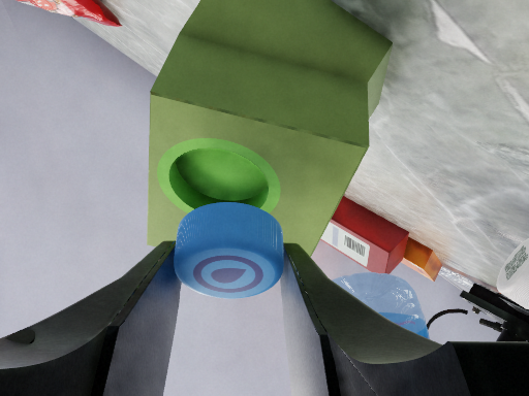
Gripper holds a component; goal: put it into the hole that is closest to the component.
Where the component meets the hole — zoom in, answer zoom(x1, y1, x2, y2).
zoom(110, 90, 340, 320)
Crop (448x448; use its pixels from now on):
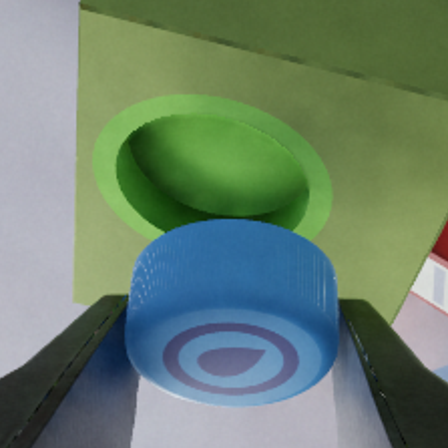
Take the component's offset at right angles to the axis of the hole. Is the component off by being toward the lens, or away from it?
Away from the lens, 0.8 mm.
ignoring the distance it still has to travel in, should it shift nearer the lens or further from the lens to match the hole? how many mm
nearer the lens, 0.8 mm
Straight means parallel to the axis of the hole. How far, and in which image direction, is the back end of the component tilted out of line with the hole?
7.5° to the right
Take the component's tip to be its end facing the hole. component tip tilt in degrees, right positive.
-7.5
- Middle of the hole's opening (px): (212, 187)
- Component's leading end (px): (235, 285)
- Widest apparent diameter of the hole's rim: 197 px
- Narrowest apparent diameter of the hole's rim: 130 px
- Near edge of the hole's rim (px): (226, 117)
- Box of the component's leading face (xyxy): [132, 219, 337, 341]
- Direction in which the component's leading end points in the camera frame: [0.00, -0.75, 0.66]
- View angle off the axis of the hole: 48.5°
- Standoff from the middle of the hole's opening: 18.7 mm
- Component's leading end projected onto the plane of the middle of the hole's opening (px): (254, 200)
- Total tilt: 7.6°
